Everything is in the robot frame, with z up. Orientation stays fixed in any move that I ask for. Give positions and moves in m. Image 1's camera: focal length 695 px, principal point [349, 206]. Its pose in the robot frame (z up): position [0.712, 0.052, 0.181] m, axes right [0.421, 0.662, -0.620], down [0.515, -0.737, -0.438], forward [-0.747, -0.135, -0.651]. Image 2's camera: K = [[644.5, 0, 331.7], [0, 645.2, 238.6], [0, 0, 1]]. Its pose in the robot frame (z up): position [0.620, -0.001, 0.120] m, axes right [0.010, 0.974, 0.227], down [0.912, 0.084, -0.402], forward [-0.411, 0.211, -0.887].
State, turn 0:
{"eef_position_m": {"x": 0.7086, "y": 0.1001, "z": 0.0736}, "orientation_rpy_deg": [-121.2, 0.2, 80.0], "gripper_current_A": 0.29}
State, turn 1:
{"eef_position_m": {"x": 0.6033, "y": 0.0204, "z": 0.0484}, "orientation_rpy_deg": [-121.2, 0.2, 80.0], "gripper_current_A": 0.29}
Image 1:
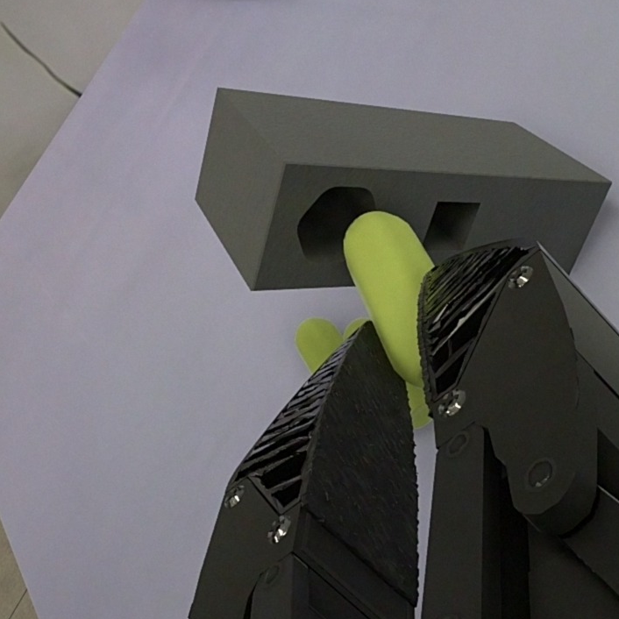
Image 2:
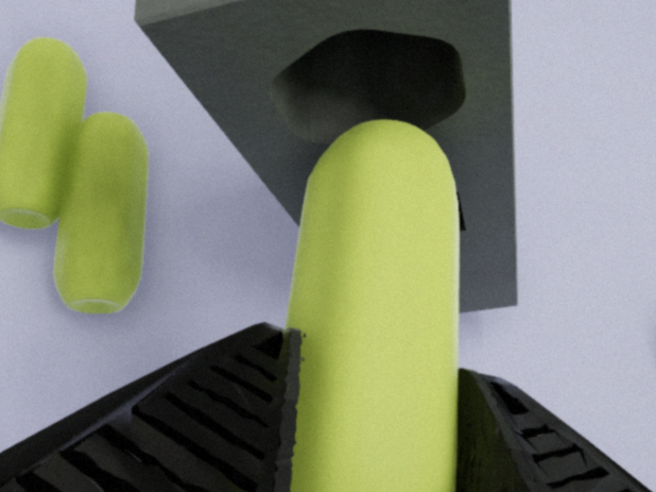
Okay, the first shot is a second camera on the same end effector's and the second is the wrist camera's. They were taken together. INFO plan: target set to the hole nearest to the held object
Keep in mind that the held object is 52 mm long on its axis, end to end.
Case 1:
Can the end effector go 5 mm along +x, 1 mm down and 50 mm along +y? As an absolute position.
{"x": 0.6083, "y": 0.0704, "z": 0.0474}
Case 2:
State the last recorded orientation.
[-121.2, 0.2, 80.0]
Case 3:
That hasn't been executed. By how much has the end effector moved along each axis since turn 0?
{"x": -0.1053, "y": -0.0797, "z": -0.0252}
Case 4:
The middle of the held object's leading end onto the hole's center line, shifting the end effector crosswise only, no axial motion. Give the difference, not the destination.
{"x": 0.0002, "y": -0.0043, "z": 0.0072}
